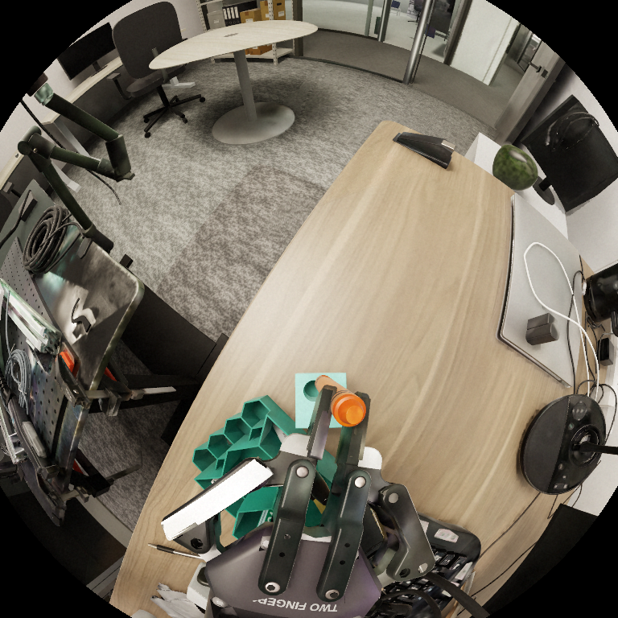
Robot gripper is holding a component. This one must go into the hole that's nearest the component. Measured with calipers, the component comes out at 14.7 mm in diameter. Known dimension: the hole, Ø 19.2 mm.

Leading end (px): (323, 383)
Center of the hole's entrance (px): (314, 390)
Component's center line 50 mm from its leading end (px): (331, 391)
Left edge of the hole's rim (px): (303, 390)
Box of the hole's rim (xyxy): [303, 380, 325, 401]
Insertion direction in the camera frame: [0.00, 0.24, 0.97]
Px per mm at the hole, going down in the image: 1.1
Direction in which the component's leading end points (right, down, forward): [-0.05, 0.18, 0.98]

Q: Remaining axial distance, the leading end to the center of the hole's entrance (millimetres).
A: Hard to tell from nearly end-on: about 0 to 17 mm. A look from the side would help.
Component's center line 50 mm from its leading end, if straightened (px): (327, 387)
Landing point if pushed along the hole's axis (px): (323, 382)

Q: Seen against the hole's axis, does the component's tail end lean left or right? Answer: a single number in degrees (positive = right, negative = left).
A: 3

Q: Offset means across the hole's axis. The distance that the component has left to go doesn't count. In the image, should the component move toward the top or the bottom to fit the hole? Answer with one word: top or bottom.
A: bottom

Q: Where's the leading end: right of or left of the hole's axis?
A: Right

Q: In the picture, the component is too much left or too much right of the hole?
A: Too much right

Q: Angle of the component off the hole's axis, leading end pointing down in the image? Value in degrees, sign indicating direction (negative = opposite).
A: -4

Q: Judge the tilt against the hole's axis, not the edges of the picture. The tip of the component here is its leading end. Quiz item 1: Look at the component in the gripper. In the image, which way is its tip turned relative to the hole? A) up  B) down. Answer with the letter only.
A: A
